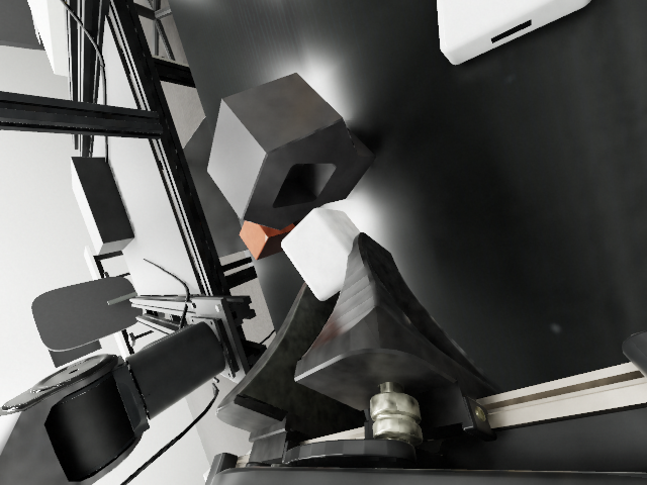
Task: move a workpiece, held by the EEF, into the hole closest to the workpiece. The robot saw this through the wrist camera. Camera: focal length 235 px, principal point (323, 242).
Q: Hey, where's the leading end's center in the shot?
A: (312, 224)
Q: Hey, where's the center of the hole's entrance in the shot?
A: (305, 185)
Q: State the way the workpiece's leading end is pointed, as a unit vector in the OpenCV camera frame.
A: [-0.58, -0.78, 0.22]
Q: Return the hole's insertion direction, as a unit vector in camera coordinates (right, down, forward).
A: [-0.60, -0.75, 0.27]
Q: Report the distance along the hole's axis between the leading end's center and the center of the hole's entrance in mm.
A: 20.0 mm
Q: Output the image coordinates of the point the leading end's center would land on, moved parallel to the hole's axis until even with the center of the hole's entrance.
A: (290, 197)
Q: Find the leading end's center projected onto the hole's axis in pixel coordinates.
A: (328, 212)
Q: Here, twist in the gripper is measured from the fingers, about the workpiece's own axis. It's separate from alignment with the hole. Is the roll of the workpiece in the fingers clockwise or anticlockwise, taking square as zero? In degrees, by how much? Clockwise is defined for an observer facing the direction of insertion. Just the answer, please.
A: 9.3° clockwise
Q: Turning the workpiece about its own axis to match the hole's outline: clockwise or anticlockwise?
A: Anticlockwise
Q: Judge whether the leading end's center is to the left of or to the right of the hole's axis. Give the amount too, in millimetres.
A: 10.3 mm left
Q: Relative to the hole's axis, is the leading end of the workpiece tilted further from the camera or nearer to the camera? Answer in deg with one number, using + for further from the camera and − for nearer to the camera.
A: -3.0
